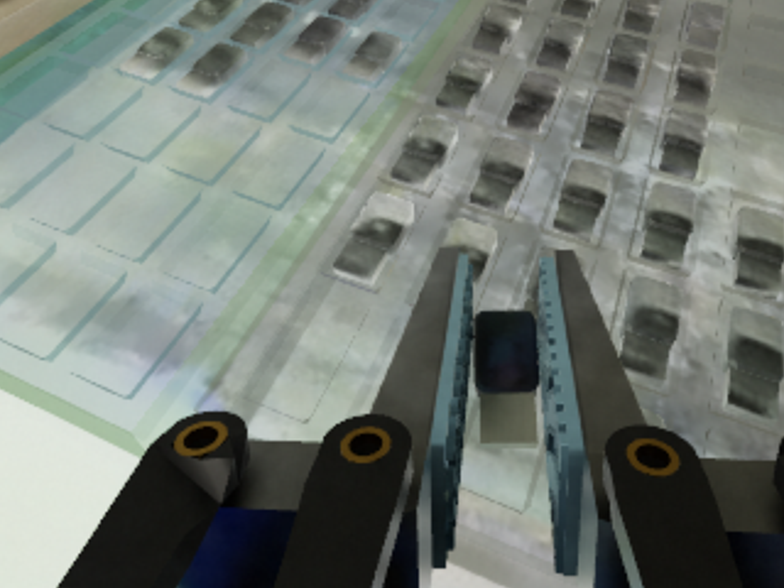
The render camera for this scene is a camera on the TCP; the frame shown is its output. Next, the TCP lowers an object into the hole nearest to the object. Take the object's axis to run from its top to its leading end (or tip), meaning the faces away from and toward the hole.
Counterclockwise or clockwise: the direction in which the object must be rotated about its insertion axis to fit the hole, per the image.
clockwise
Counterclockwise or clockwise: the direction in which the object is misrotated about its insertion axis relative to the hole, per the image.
counterclockwise
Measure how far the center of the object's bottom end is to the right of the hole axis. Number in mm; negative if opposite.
-2.5
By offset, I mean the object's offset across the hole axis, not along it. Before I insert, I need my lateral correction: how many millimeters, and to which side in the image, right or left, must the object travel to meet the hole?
2.5 mm, right
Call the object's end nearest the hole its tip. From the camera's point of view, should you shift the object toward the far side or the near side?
The near side
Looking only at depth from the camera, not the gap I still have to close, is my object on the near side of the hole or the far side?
It's on the far side.
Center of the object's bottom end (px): (506, 381)
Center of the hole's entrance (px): (509, 424)
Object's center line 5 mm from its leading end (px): (506, 373)
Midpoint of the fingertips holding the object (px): (505, 304)
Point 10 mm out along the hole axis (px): (512, 406)
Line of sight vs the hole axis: 23°
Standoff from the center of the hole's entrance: 14.1 mm
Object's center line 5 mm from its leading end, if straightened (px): (508, 371)
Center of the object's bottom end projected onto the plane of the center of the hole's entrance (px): (501, 407)
